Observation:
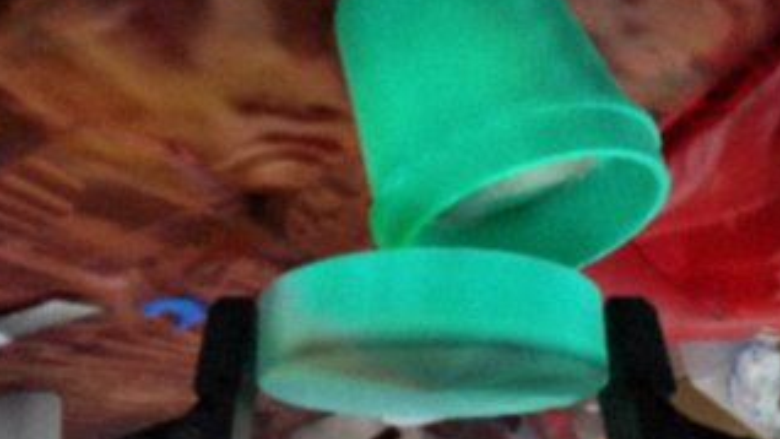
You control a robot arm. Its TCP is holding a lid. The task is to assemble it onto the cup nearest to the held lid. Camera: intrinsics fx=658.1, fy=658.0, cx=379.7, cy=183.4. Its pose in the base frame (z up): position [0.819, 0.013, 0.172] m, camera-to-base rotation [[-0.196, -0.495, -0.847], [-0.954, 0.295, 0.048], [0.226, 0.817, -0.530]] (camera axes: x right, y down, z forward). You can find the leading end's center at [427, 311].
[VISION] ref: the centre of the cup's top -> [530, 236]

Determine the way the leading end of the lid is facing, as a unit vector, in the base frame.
[0.03, -0.25, -0.97]

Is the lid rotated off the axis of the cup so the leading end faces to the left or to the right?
Right

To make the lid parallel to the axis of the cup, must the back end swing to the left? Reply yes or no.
No

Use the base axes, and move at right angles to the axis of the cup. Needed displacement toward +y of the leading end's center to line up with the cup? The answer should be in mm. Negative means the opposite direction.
-24.8

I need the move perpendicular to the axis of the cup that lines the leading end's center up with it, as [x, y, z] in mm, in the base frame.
[-3.1, -24.8, 0.0]

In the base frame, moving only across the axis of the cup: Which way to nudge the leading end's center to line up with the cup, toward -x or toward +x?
-x

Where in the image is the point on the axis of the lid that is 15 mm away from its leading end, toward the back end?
[429, 389]

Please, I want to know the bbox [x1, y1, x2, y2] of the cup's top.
[393, 147, 671, 299]

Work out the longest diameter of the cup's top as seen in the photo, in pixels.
291 px

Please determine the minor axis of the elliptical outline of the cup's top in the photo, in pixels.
119 px

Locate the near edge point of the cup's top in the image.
[519, 164]

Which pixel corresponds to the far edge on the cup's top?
[537, 285]

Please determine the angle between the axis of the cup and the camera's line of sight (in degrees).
66°

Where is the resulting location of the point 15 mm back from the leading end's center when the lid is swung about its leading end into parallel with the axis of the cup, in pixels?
[448, 385]

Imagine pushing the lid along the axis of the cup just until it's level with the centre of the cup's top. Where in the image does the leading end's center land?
[414, 264]
